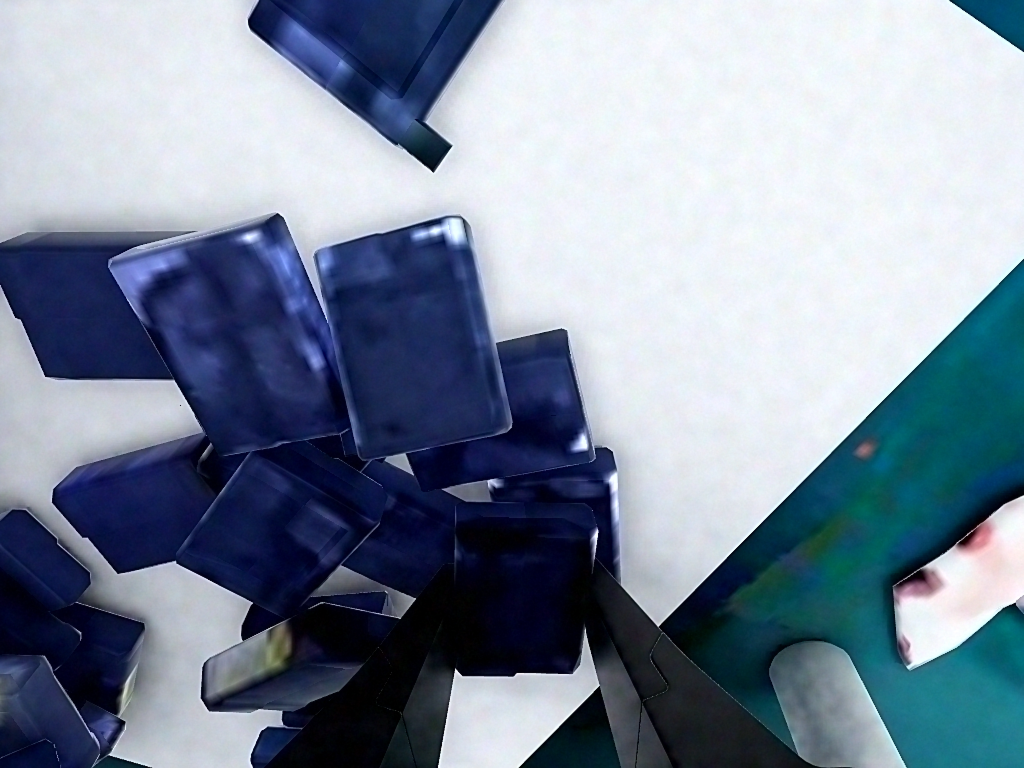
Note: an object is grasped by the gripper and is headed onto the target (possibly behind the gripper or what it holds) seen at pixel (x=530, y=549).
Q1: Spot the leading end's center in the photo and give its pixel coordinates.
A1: (517, 572)

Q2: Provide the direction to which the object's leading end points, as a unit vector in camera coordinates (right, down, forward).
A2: [-0.05, -0.41, 0.91]

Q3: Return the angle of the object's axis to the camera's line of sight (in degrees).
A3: 42

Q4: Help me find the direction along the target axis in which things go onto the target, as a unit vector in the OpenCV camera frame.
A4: [0.04, -0.49, 0.87]

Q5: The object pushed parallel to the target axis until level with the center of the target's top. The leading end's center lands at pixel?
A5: (518, 554)

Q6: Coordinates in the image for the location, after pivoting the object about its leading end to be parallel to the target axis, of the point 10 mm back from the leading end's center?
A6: (516, 602)

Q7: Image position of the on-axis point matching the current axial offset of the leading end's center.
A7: (530, 567)

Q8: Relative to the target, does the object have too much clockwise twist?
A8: Yes.

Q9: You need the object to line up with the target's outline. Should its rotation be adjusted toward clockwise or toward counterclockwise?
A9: It should be adjusted toward counterclockwise.

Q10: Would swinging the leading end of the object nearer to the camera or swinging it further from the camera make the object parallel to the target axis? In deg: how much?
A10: 5° nearer

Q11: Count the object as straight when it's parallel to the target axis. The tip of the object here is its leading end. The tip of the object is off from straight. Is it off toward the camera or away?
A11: away

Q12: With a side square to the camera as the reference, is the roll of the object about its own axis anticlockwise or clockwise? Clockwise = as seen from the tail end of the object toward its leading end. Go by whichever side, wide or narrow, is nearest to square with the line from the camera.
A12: Clockwise

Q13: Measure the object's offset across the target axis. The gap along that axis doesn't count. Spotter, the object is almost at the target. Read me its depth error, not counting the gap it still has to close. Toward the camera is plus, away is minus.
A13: -1.9 mm

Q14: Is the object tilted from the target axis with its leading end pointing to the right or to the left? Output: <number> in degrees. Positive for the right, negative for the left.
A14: -5

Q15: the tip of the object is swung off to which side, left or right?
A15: left

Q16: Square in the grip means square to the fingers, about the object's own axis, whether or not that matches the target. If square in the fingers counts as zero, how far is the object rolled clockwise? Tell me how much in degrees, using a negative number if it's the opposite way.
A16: 6
